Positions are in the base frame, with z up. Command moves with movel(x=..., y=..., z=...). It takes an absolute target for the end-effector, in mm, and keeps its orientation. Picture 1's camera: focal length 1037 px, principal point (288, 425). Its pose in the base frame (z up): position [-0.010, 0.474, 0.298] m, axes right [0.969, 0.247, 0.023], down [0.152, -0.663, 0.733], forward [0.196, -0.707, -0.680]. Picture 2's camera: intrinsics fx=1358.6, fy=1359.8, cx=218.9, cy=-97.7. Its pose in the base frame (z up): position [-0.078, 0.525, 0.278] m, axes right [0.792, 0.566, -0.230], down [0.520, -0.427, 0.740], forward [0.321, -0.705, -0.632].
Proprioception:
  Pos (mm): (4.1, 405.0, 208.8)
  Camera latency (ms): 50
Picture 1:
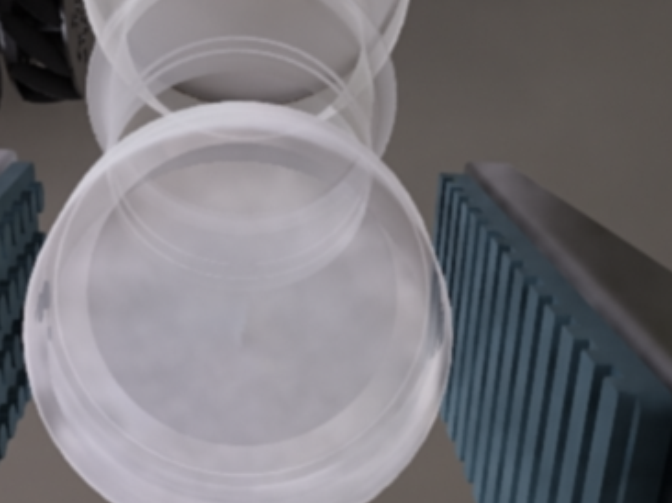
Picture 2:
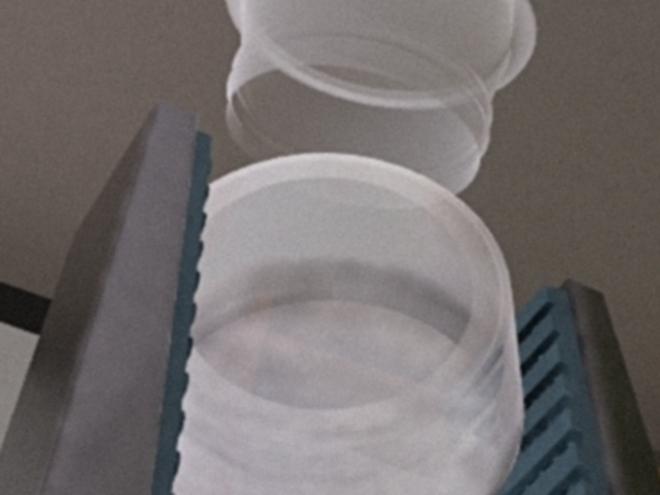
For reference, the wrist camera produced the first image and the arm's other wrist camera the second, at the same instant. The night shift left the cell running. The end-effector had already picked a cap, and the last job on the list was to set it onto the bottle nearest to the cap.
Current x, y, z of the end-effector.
(4.1, 405.0, 208.8)

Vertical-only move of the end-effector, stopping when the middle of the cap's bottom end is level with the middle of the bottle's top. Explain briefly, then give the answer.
Now at (4.1, 405.0, 208.8)
Move by (0.0, 0.0, -24.2)
x: 4.1 + 0.0 = 4.1
y: 405.0 + 0.0 = 405.0
z: 208.8 - 24.2 = 184.6
So: movel(x=4.1, y=405.0, z=184.6)
